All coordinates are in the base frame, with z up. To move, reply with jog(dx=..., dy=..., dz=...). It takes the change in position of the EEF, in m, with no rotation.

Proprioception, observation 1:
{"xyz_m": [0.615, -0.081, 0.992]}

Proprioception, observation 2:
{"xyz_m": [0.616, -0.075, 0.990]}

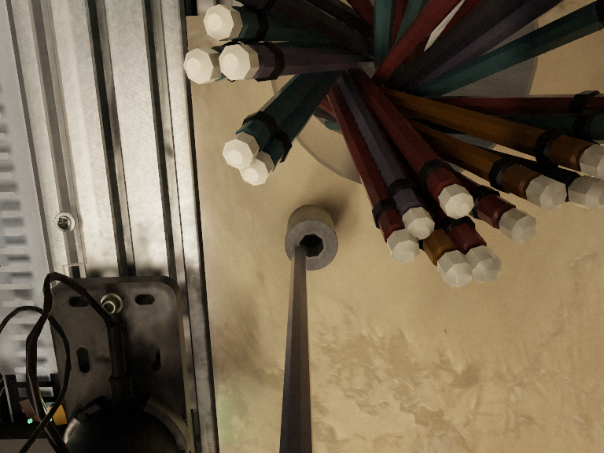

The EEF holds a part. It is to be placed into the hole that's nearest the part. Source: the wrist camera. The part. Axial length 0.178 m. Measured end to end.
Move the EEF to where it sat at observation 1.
jog(dx=-0.001, dy=-0.006, dz=0.002)
